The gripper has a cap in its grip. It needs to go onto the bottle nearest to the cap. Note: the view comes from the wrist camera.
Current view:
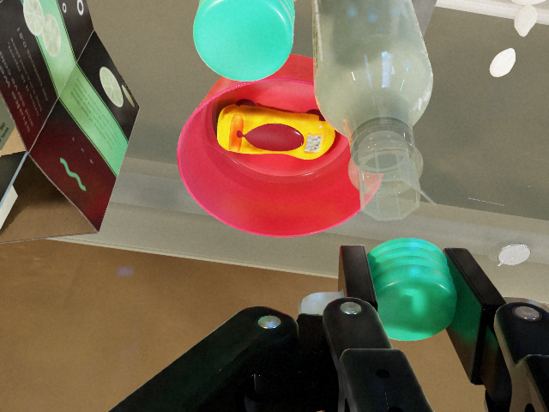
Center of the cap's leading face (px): (402, 269)
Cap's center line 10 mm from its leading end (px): (407, 294)
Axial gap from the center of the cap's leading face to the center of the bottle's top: 27.4 mm
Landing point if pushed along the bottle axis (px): (392, 204)
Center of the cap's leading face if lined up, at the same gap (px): (400, 265)
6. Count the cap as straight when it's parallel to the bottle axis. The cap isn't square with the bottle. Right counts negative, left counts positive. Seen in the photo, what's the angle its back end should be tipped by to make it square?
2°
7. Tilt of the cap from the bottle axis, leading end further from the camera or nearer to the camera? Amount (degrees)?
8° further
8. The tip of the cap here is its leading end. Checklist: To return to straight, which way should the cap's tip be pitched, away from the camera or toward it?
The tip should be pitched 8° toward the camera.
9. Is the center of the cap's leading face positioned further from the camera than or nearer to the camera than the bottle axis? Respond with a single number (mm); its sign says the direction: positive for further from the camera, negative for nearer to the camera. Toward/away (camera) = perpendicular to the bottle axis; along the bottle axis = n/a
2.3
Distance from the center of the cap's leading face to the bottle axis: 2.3 mm
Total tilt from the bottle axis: 8°
